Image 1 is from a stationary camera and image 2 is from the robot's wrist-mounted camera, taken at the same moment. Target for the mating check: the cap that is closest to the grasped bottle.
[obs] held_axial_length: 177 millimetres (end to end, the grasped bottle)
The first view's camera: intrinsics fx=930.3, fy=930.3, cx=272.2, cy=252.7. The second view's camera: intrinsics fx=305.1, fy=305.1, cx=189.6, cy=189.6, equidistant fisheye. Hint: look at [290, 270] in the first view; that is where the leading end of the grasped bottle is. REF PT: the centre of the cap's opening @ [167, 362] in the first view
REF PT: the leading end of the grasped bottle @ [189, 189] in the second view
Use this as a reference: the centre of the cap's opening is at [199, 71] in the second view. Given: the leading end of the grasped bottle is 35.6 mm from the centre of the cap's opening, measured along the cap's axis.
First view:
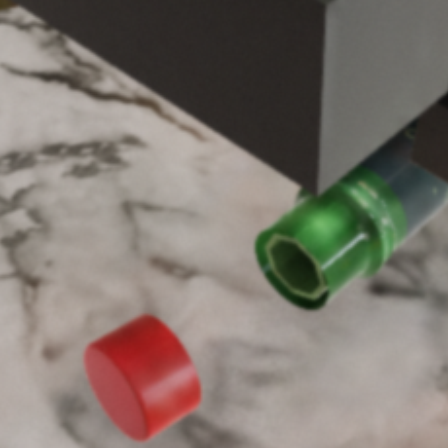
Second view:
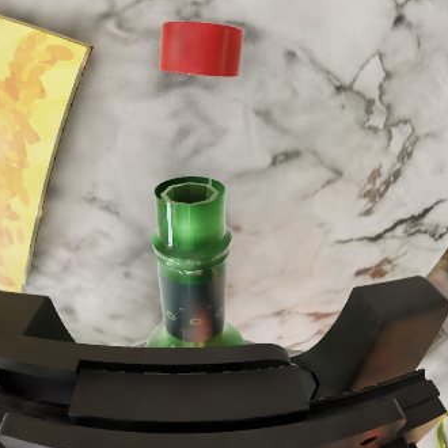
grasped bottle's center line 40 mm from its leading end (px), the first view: [394, 184]
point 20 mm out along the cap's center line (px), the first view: [238, 318]
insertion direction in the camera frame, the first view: [-0.74, 0.43, -0.52]
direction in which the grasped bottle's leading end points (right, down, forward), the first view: [-0.66, 0.53, -0.53]
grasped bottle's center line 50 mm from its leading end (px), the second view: [194, 305]
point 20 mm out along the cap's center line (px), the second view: [193, 135]
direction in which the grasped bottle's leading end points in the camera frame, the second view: [-0.03, -0.92, -0.39]
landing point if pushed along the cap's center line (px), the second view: [200, 73]
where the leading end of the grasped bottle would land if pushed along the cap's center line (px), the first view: [167, 344]
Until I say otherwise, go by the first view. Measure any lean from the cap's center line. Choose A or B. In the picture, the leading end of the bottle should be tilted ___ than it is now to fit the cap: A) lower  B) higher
B
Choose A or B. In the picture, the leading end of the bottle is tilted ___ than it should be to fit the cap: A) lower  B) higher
A
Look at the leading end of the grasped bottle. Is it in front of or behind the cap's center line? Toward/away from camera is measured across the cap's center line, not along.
in front
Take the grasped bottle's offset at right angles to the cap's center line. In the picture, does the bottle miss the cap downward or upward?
It misses upward in the picture.
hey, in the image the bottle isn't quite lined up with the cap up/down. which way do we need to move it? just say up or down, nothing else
down
